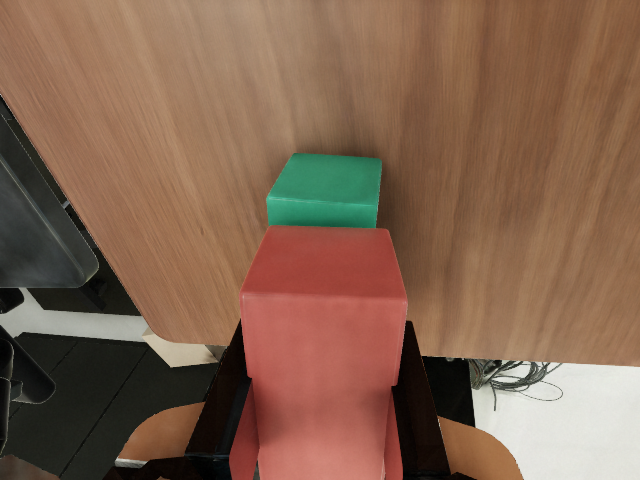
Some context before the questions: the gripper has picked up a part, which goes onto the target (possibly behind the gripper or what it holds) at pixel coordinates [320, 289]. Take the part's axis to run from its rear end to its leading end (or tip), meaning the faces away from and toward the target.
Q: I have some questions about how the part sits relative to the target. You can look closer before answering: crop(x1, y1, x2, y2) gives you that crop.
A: crop(140, 40, 520, 420)
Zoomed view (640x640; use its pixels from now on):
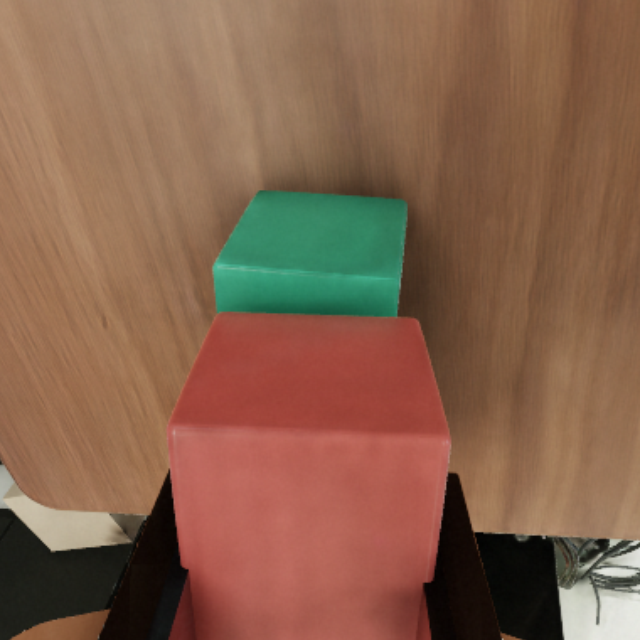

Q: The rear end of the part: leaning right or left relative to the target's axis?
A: Right

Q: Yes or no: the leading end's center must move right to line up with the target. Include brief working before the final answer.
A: Leading end at (314, 478), target at (303, 419)
Gap along the axis ≈ 9.7 mm
Pushed straight on, it lands at (323, 436)
Its miss has a component of 23.5 px right
Scale that way ≈ 5.7 px/mm
Offset = 23.5 / 5.7 = 4.1 mm
Final answer: No

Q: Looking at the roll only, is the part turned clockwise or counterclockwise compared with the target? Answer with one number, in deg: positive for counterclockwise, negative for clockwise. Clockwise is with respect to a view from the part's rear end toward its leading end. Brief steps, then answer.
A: Across its leading end, its midline runs from (226, 474) to (403, 482)
Matched to the target, that would run from (226, 473) to (403, 483)
So it's rolled about 1° counterclockwise
Final answer: 1

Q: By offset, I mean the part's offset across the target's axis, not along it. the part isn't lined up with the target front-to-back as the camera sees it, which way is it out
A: back, away from the camera

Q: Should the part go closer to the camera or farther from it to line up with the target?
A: Closer

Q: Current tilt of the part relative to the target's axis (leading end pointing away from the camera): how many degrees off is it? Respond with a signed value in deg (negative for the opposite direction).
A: 11

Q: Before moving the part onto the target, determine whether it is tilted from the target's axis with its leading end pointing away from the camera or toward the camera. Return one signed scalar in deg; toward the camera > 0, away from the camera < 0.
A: -11

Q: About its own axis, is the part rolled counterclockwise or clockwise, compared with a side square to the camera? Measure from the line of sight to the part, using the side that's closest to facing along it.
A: Counterclockwise

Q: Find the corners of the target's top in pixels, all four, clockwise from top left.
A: (207, 262), (403, 280), (375, 536), (236, 514)

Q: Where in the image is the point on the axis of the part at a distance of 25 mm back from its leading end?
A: (304, 606)

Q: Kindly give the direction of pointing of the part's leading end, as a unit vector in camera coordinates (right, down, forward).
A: [0.07, -0.44, 0.90]

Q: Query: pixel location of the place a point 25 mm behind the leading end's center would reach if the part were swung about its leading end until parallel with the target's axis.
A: (281, 624)

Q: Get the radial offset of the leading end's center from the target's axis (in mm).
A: 5.0 mm
